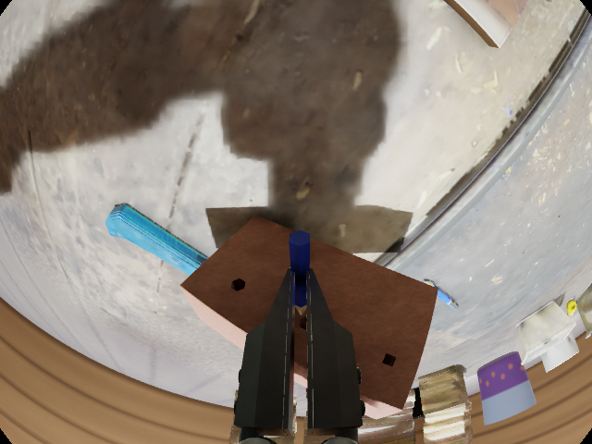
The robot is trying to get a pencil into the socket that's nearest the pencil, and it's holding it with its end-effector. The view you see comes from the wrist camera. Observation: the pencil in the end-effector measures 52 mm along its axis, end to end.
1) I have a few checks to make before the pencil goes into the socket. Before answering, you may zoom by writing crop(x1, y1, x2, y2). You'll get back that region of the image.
crop(250, 260, 350, 360)
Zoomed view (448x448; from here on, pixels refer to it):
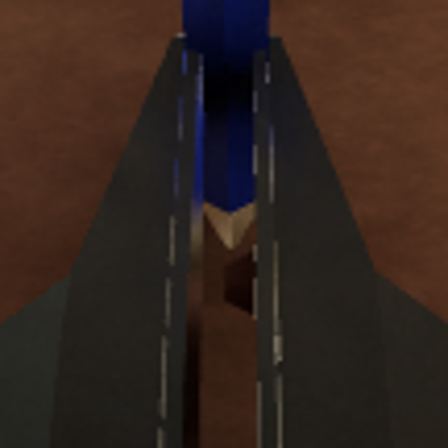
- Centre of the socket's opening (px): [259, 282]
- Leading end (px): [231, 244]
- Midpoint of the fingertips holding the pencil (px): [228, 37]
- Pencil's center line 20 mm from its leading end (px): [229, 144]
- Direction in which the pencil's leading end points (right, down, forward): [0.03, 0.77, 0.64]
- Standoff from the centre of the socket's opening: 5.8 mm
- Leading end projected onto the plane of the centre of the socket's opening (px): [231, 268]
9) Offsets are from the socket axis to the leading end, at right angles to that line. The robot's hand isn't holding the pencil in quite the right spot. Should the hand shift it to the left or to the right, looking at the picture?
It should shift it to the right.
